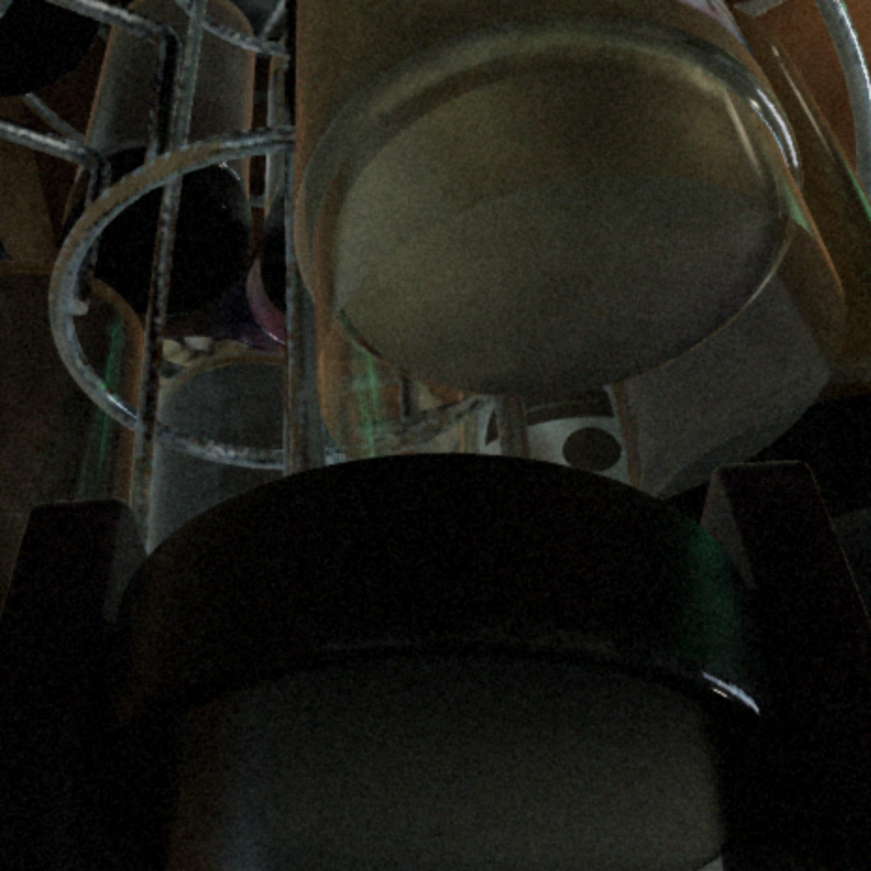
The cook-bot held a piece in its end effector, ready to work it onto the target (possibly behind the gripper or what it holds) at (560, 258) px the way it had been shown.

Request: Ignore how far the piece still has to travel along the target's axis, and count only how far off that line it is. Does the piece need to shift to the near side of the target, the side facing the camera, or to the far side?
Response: near
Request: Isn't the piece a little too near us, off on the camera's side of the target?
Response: No
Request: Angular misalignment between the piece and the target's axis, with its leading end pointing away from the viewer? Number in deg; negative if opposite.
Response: 10.1
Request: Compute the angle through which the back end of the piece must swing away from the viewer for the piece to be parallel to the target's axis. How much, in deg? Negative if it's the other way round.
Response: 10.1
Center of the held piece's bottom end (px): (434, 672)
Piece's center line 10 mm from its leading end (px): (438, 800)
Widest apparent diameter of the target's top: 451 px
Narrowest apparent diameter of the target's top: 319 px
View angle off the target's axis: 46.2°
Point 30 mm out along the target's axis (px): (632, 587)
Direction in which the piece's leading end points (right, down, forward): [0.00, -0.74, 0.67]
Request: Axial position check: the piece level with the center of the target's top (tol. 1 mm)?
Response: No
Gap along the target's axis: 31 mm
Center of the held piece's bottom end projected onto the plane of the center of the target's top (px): (403, 335)
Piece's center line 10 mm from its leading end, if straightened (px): (446, 808)
